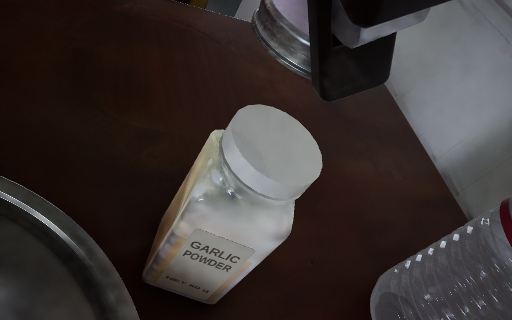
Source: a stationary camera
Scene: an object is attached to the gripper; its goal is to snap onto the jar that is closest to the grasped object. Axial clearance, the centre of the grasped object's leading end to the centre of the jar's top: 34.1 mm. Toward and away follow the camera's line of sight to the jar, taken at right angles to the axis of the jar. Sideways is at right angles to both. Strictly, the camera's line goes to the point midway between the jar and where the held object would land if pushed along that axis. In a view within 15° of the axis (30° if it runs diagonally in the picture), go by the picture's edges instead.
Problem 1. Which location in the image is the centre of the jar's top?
[278, 142]
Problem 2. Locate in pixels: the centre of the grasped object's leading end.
[313, 45]
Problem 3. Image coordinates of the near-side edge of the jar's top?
[258, 172]
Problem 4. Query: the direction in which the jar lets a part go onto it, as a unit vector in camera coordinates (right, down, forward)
[-0.45, 0.59, 0.67]
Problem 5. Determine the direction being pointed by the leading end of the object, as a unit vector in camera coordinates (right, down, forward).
[-0.35, 0.64, 0.68]
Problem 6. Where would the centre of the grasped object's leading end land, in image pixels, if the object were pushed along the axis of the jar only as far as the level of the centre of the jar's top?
[265, 114]
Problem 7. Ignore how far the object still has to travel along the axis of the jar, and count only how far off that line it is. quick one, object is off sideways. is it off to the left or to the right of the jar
to the left
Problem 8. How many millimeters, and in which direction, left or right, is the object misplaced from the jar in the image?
10.5 mm, left
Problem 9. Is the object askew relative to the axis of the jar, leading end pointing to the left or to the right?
Right
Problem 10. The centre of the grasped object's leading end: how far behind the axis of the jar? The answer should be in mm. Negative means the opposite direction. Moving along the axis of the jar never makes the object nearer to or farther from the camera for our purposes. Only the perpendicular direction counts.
9.4
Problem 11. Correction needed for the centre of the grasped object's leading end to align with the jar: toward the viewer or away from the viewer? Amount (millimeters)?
9.4 mm toward
